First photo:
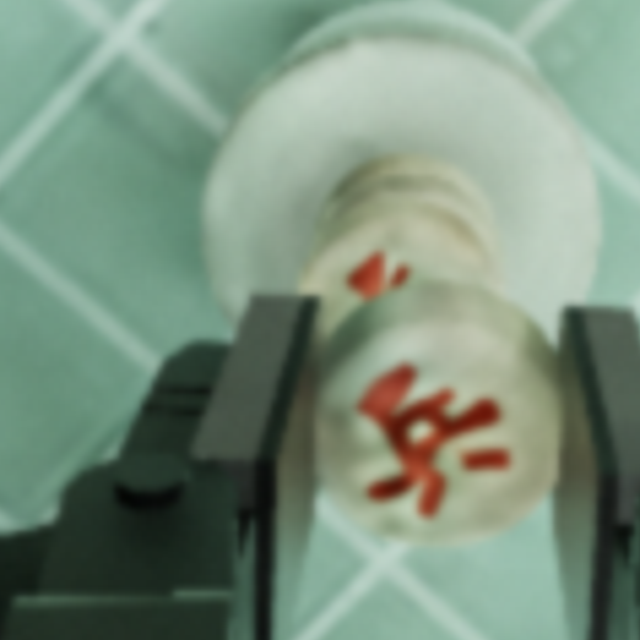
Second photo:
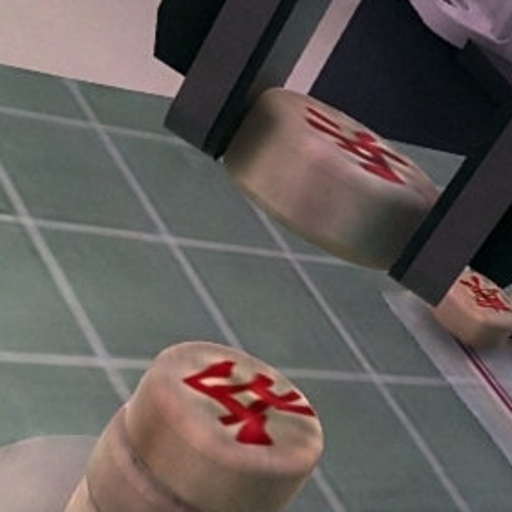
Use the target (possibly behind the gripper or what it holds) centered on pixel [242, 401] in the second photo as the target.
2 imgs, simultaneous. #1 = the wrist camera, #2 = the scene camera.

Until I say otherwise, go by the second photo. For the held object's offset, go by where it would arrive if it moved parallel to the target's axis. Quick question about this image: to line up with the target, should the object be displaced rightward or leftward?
It should be displaced rightward.
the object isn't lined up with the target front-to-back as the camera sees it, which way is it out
forward, toward the camera
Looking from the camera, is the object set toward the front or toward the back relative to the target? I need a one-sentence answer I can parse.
It is set toward the front.
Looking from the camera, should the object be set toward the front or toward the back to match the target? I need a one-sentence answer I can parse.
It should be set toward the back.
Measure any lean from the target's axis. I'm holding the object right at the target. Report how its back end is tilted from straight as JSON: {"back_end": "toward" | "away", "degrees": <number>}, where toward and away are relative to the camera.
{"back_end": "away", "degrees": 9.4}
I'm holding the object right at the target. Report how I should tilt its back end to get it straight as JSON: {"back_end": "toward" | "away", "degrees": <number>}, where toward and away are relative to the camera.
{"back_end": "toward", "degrees": 9.4}
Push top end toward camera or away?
toward
